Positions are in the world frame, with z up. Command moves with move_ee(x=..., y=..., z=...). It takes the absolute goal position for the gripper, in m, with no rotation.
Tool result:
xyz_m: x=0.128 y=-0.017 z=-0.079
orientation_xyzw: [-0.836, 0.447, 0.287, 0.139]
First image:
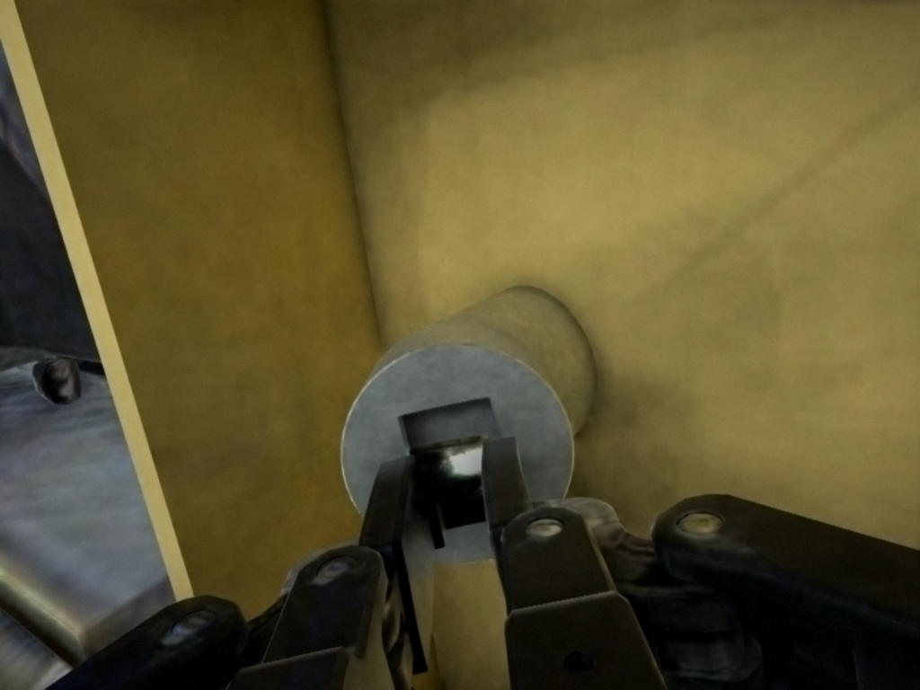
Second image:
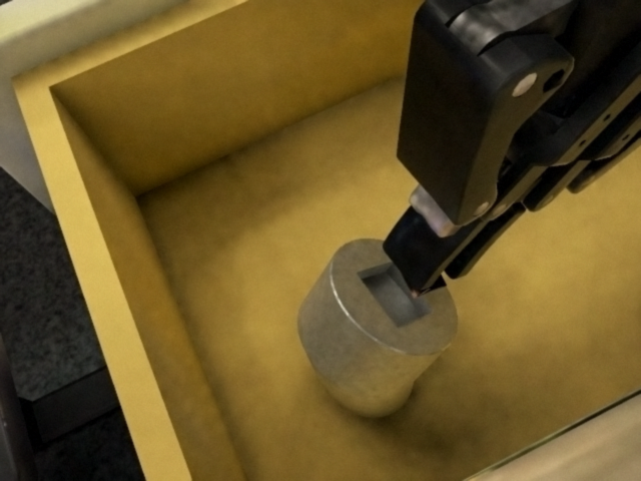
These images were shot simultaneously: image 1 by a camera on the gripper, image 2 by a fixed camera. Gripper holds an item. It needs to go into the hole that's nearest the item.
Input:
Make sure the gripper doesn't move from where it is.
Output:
move_ee(x=0.128, y=-0.017, z=-0.079)
